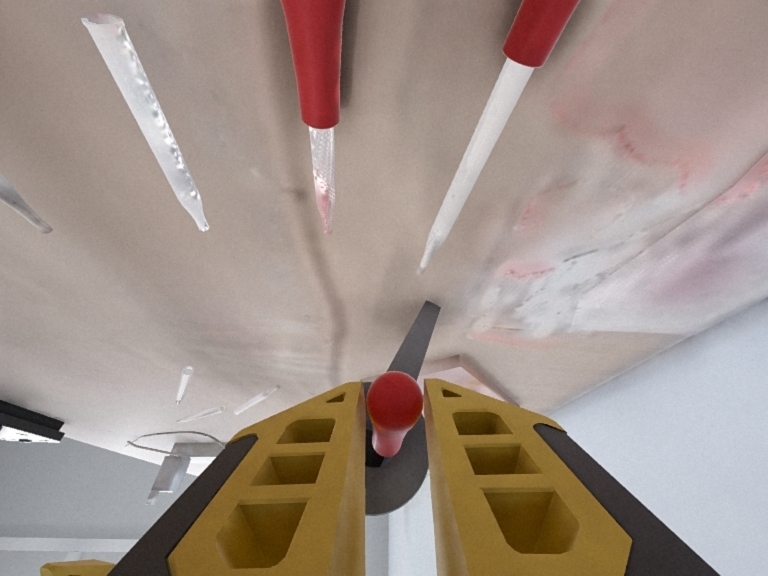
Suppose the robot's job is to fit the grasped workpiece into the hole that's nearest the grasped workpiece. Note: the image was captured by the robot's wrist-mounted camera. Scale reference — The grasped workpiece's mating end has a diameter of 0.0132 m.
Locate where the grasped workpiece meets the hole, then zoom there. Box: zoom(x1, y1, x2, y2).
zoom(330, 390, 470, 530)
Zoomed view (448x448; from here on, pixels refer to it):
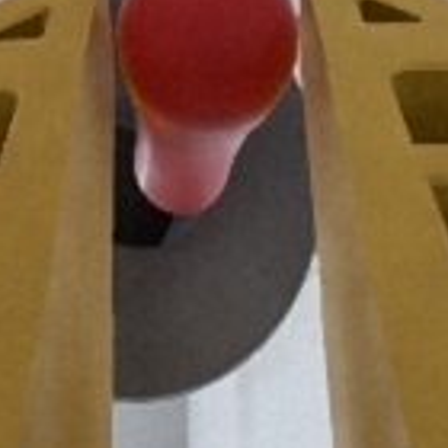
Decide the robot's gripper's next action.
Swing the grasped workpiece's rear end 7.1° right and 7.2° toward the bottom of the picture, pivoting on its leading end. Shift the grasped workpiece 4 mm left. Then guide it straight in.
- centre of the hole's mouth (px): (140, 160)
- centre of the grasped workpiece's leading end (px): (181, 163)
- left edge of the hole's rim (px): (65, 157)
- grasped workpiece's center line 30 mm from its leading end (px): (204, 48)
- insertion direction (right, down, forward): [-0.19, 0.61, 0.77]
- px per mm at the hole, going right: 8.6
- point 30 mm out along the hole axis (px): (193, 93)
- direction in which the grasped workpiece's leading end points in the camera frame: [-0.06, 0.71, 0.70]
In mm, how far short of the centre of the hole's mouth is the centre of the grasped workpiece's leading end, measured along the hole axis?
Hard to tell when looking along the axis: about 0 to 8 mm. A side view would help.
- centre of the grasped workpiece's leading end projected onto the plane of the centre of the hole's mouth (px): (172, 172)
